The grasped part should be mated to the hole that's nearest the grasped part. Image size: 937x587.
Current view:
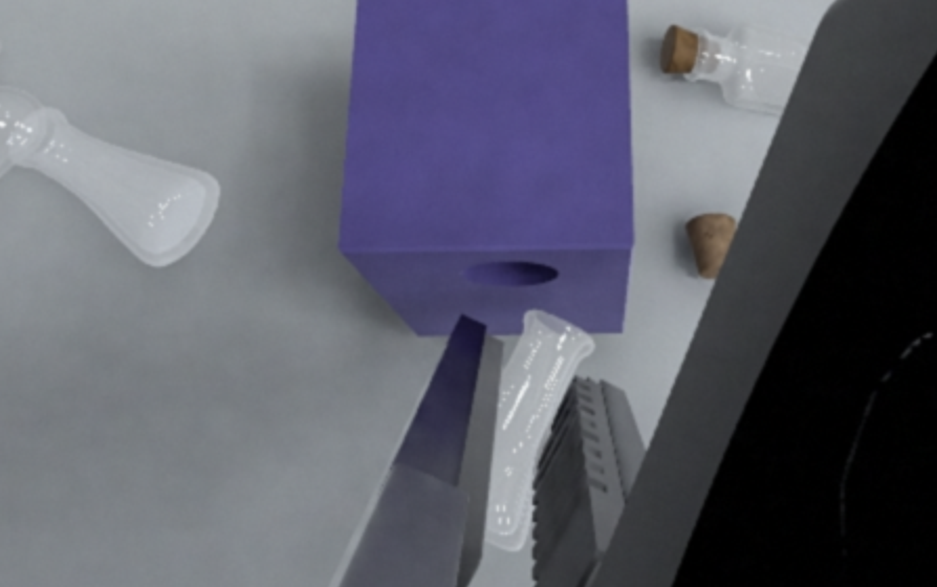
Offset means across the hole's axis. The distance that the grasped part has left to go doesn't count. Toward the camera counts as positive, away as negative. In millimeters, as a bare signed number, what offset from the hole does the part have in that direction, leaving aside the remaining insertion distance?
-9.9

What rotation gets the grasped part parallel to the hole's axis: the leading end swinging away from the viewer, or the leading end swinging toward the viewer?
Toward

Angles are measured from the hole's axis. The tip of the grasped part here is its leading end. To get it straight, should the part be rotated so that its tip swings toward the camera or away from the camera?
Toward the camera

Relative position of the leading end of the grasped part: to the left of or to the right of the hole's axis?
Right

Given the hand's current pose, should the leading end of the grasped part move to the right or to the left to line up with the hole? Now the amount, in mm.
Left, 6.7 mm

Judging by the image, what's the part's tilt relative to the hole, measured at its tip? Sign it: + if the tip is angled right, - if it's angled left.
26°

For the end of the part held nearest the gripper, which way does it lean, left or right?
left

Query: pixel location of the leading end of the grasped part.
[561, 326]

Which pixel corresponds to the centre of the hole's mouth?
[510, 274]

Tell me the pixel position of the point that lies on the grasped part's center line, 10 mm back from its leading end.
[527, 394]

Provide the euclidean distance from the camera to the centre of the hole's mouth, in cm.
12.0 cm

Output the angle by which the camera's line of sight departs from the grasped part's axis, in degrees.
76°

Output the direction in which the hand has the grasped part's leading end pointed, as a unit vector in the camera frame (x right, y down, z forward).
[0.42, -0.83, 0.37]

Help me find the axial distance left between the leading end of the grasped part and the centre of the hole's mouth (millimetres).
4.6 mm

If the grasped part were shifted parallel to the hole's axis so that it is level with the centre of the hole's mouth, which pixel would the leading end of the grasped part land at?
[561, 293]
